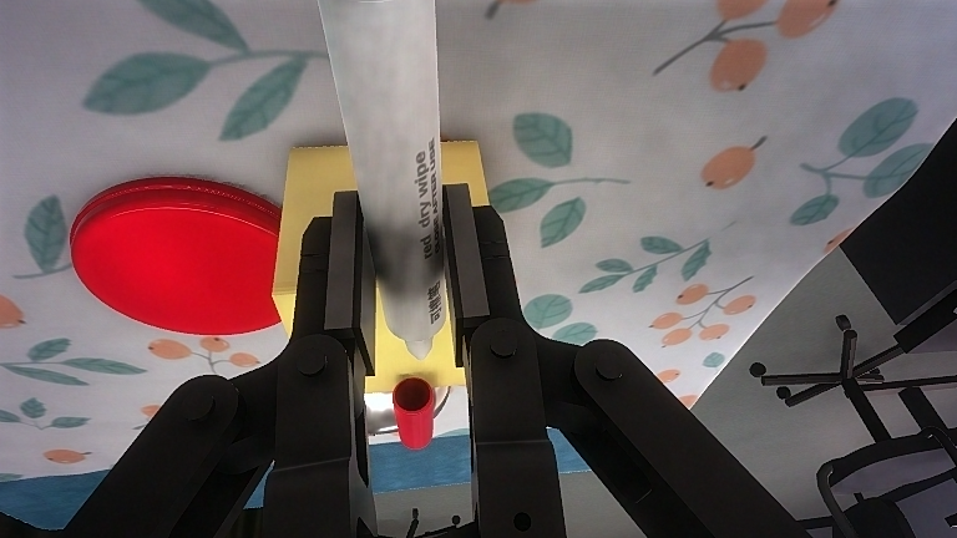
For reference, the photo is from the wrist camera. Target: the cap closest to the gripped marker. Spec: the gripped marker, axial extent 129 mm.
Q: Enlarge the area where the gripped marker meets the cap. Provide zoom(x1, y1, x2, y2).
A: zoom(320, 280, 510, 470)
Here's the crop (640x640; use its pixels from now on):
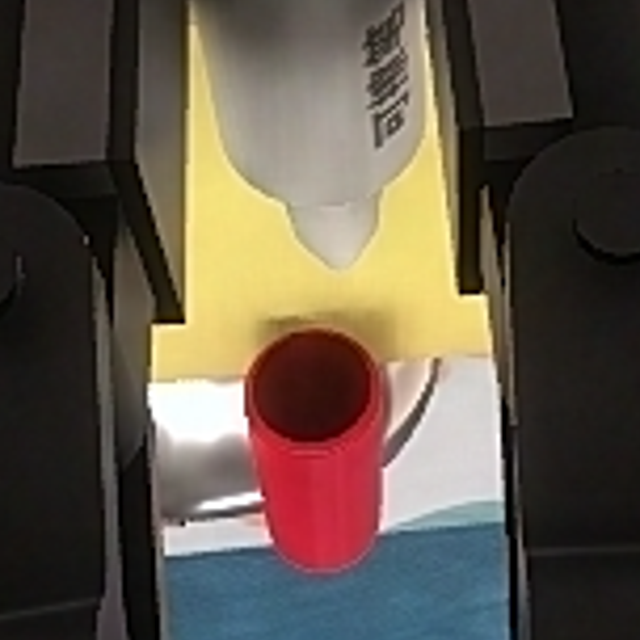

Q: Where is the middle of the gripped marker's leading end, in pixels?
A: (340, 258)

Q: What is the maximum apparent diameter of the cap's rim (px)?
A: 120

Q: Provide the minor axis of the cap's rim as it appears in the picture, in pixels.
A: 108

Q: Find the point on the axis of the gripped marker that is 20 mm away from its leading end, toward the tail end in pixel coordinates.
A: (327, 153)

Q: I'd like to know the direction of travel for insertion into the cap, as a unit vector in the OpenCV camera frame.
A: [-0.05, 0.63, 0.78]

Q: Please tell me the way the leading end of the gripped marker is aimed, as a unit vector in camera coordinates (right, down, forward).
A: [-0.03, 0.59, 0.81]

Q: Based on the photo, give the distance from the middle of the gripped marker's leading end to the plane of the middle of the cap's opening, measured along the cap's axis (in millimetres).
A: 34.2

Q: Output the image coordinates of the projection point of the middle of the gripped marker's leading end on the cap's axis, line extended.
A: (297, 229)

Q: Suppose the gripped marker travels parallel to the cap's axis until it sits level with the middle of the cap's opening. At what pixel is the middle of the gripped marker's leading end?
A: (350, 413)

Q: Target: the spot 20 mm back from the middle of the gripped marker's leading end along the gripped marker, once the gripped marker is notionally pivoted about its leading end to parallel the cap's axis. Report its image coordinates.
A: (333, 143)

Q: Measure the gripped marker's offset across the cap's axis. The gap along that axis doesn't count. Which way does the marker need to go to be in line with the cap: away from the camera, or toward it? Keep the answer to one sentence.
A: It needs to go away from the camera.

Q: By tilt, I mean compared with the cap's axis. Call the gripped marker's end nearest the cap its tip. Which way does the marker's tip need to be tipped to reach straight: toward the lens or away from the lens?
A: Toward the lens, by 3°.

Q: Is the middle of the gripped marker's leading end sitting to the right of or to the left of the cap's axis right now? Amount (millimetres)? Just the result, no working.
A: 3.9 mm right

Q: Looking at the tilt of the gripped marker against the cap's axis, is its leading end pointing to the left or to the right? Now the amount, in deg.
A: 2° right

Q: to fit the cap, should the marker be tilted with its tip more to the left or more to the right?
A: left
